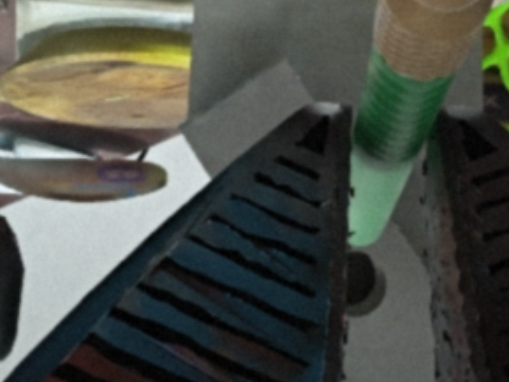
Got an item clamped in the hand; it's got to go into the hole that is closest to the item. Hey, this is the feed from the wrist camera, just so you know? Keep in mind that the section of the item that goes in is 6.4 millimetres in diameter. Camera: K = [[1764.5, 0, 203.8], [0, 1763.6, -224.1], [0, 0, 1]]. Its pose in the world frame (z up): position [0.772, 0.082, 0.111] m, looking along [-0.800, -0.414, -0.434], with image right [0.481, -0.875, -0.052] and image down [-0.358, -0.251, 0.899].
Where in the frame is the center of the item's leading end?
(359, 220)
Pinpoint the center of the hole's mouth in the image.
(354, 284)
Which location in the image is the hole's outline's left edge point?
(323, 284)
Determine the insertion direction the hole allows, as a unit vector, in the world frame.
[-0.84, -0.49, -0.22]
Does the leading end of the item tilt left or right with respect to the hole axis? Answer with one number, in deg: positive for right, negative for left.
1
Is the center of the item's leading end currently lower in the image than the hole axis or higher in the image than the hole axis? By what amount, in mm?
higher, 8.0 mm
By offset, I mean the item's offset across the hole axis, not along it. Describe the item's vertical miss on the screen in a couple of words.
Too far up
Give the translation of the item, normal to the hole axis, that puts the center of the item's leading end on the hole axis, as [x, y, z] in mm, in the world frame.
[-1.6, -0.7, 7.8]
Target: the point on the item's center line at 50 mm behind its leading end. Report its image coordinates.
(378, 162)
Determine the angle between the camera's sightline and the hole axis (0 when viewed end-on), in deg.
4 degrees
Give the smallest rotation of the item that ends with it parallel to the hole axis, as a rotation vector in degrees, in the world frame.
[4, -6, -1]
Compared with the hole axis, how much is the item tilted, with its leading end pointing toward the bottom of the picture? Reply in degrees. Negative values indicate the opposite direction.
7
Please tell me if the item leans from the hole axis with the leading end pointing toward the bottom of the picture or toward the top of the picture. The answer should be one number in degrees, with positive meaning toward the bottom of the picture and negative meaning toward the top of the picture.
7
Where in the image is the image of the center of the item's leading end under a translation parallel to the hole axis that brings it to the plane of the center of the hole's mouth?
(357, 220)
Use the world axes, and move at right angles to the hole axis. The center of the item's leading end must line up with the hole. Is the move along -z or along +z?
+z
